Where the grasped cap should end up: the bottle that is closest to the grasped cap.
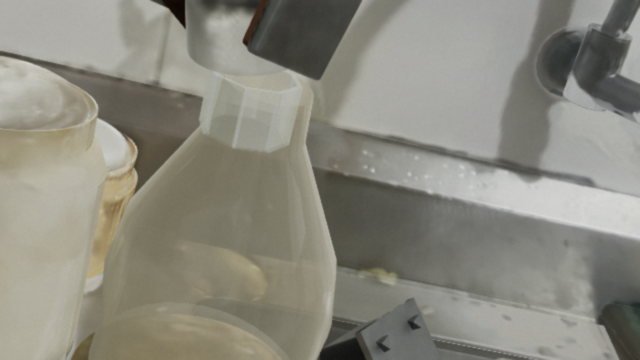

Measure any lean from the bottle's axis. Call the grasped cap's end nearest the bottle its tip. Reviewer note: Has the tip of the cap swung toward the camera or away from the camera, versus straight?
The tip has swung 10.9° away from the camera.

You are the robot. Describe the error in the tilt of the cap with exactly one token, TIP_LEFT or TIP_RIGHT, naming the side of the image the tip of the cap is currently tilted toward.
TIP_RIGHT

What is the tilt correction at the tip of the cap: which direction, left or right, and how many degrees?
Left, 10.7°

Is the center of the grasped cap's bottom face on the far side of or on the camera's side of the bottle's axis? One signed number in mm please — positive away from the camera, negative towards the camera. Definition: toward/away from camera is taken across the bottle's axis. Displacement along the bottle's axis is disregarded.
-0.1

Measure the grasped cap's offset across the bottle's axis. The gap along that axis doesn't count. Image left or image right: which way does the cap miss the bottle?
Image left

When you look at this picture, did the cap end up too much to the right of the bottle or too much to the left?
left

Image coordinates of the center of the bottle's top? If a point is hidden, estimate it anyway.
(256, 74)

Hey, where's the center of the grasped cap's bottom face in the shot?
(246, 47)

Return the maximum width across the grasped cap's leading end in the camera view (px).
119 px

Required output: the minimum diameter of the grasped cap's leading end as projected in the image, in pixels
55 px

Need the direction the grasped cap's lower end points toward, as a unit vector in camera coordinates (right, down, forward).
[-0.05, 0.81, 0.58]

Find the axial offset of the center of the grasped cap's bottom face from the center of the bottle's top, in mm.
6.4 mm

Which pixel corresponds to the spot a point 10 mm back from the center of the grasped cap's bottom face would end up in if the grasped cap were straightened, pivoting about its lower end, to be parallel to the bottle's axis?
(254, 9)

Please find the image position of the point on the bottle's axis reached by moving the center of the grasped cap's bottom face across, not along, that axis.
(262, 51)

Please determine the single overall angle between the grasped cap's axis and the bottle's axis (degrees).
15.2°
